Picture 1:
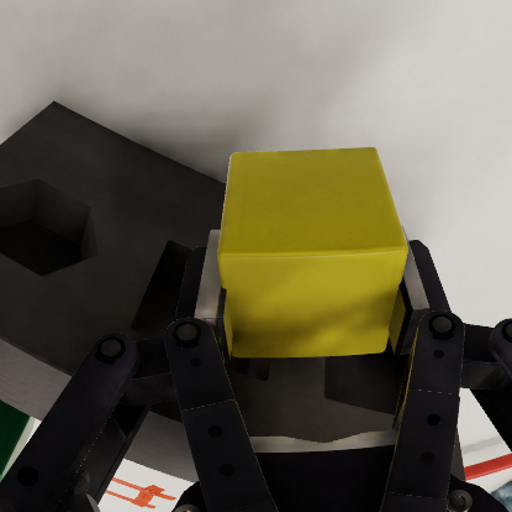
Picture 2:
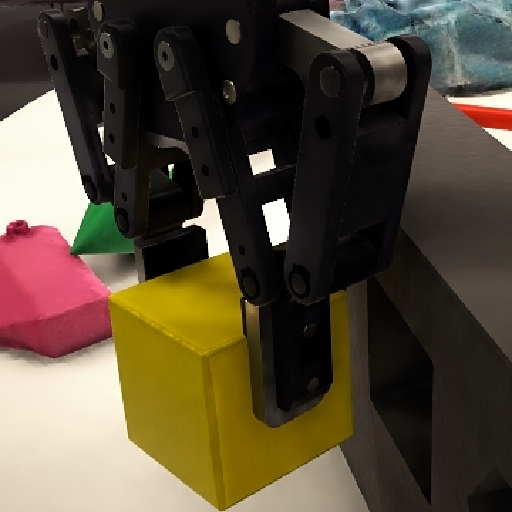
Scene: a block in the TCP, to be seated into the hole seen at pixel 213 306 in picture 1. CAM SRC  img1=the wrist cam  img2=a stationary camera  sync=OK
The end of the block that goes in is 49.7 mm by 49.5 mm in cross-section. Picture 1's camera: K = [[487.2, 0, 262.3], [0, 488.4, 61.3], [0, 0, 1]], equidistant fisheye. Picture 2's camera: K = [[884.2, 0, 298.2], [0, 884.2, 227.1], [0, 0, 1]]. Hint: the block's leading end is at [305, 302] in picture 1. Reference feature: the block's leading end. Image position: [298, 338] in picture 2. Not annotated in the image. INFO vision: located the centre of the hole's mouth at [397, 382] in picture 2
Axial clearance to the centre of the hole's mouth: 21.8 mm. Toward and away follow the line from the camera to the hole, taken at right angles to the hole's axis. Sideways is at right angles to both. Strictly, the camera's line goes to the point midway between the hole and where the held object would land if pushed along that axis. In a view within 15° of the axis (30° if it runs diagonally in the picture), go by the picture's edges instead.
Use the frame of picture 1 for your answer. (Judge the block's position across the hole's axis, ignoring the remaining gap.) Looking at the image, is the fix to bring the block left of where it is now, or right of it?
The fix is to bring it left.
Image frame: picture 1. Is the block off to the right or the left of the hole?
It's off to the right.
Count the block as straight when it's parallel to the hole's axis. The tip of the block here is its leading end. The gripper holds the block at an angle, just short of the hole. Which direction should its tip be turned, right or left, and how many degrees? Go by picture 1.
Left, 22 degrees
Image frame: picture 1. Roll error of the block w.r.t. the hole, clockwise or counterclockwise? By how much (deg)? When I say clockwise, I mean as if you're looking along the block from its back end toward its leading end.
6 degrees counterclockwise
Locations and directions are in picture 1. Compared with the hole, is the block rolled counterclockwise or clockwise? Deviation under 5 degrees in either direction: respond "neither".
Counterclockwise
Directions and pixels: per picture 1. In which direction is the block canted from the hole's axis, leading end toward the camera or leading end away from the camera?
Away
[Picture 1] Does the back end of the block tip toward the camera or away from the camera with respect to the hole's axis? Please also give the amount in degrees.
13 degrees toward
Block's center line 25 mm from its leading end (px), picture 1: [307, 254]
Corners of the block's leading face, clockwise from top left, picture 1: [240, 255], [365, 251], [385, 354], [231, 360]
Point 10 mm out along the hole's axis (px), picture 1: [222, 290]
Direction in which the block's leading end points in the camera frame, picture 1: [0.04, 0.92, 0.39]
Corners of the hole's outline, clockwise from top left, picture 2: [366, 264], [433, 362], [430, 509], [369, 397]
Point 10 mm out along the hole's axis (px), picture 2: [364, 389]
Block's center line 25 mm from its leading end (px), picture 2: [234, 368]
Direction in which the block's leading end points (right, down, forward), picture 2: [0.76, -0.28, 0.59]
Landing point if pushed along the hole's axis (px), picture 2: [365, 324]
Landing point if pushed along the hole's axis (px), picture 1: [279, 335]
